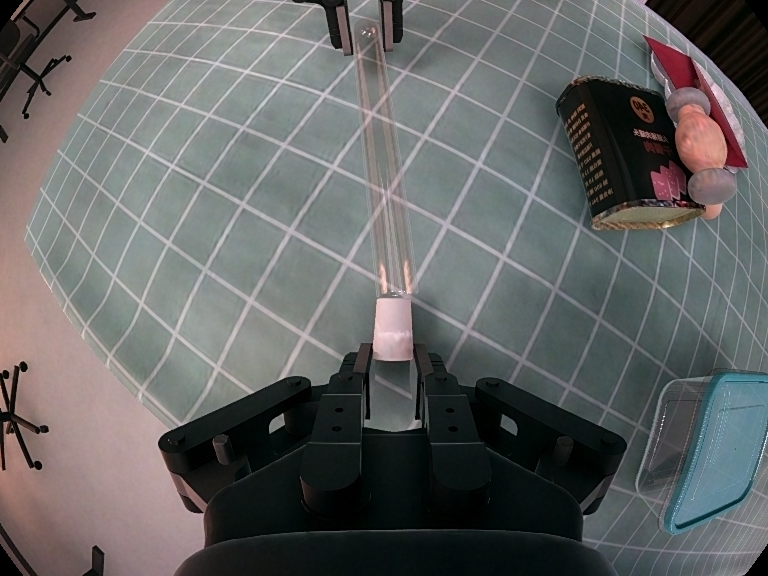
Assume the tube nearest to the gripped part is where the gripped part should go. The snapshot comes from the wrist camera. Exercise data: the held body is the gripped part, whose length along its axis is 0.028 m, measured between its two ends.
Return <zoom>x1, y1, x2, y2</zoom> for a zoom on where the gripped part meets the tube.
<zoom>330, 280, 430, 380</zoom>
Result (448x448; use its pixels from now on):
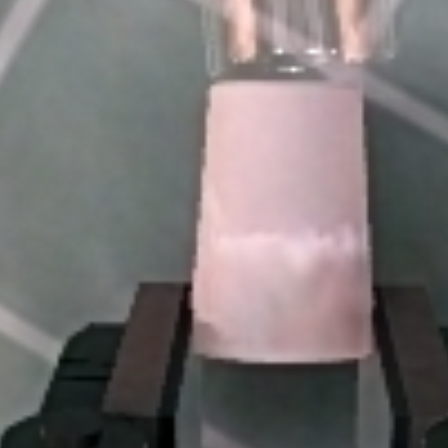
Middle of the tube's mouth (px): (302, 65)
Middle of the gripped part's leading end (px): (286, 84)
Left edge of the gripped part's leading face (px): (210, 83)
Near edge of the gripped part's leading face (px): (284, 80)
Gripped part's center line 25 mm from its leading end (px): (282, 322)
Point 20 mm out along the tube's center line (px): (322, 255)
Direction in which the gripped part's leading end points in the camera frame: [0.02, -1.00, 0.09]
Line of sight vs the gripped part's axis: 87°
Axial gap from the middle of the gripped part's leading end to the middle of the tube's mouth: 2 mm
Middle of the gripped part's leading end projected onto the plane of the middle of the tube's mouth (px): (284, 67)
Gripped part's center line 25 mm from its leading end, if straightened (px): (311, 321)
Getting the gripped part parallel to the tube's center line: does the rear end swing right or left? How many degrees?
Right, 7°
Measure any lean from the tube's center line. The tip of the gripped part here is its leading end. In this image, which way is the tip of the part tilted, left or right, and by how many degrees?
Right, 7 degrees
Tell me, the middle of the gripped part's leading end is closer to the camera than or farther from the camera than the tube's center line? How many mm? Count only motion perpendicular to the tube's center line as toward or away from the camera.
Can't tell exactly from this view: probably between 11 mm closer and 11 mm farther. A closer look or another angle would help.
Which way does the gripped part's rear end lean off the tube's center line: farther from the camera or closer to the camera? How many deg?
Farther, 1°
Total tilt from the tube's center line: 7°
